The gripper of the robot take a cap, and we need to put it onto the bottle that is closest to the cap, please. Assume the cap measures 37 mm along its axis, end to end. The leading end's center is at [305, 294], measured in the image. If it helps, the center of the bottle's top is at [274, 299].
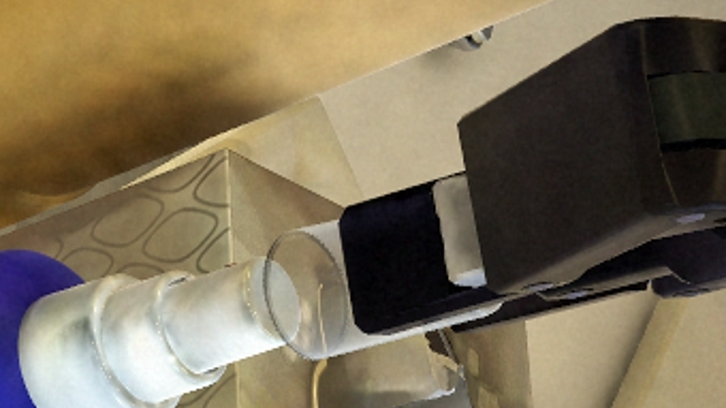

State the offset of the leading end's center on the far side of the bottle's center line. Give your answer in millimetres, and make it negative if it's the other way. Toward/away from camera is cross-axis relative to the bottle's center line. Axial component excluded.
+3.7

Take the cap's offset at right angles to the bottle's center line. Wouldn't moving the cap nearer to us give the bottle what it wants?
Yes

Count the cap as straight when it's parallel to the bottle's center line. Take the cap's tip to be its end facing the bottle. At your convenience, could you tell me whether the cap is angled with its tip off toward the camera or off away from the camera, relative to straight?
Away

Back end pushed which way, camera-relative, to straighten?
Away from the camera.

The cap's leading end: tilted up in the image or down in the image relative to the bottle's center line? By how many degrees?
Up, 5°

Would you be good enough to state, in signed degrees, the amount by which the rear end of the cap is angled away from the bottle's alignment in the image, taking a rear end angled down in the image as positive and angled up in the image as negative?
+5°
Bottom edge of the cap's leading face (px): [324, 358]
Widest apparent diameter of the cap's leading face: 132 px
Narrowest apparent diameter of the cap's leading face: 80 px
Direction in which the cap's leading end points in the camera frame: [-0.73, 0.19, 0.66]
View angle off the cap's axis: 52°
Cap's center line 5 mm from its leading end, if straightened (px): [328, 286]
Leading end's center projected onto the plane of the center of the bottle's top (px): [288, 301]
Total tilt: 6°
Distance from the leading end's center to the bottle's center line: 3.9 mm
